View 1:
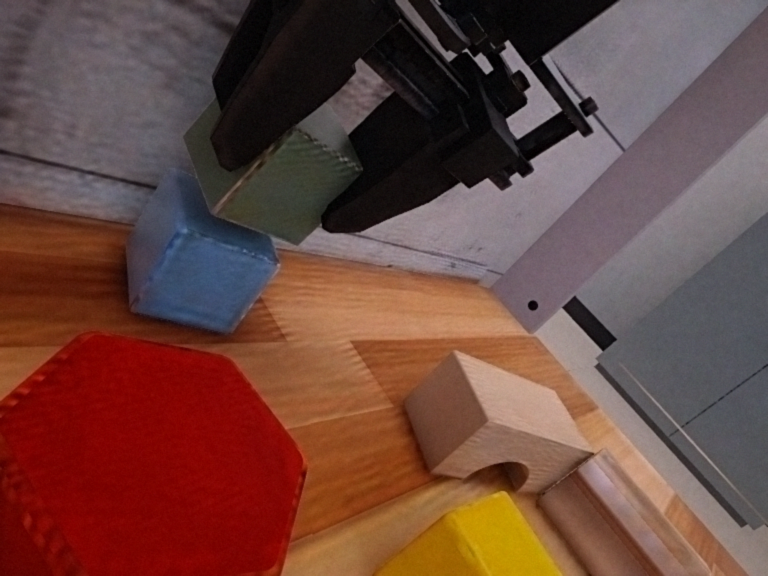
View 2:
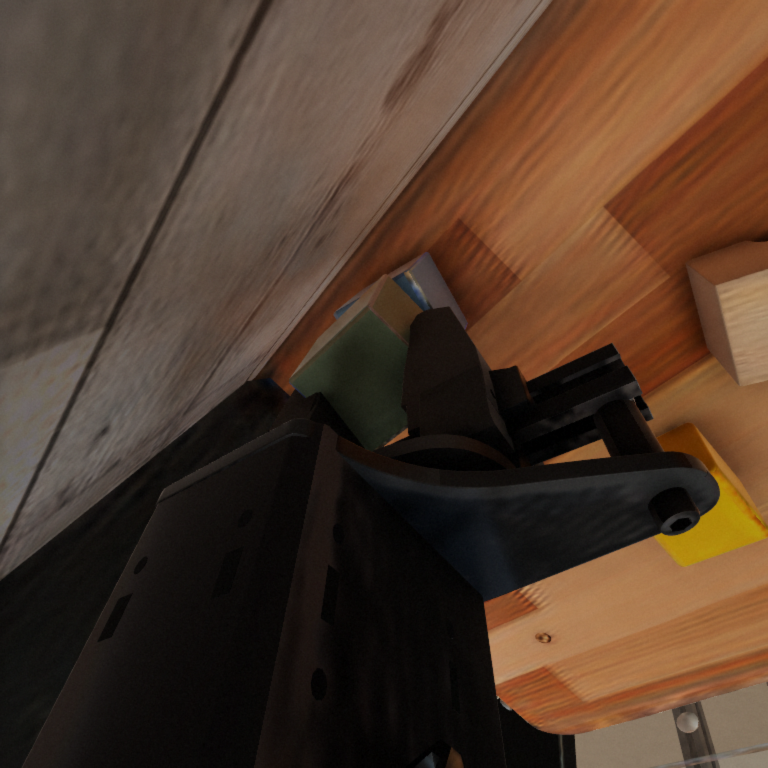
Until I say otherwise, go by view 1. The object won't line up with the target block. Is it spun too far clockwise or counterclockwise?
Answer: It's spun 12.1° too far counterclockwise.

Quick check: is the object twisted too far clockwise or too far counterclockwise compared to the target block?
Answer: counterclockwise

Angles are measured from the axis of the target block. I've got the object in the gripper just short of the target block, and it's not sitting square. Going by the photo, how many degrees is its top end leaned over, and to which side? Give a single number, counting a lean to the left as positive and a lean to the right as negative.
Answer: -8.3°

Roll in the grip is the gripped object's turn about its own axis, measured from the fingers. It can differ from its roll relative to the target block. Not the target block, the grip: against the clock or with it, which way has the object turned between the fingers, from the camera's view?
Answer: against

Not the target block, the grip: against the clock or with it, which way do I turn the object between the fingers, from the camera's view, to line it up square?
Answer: with
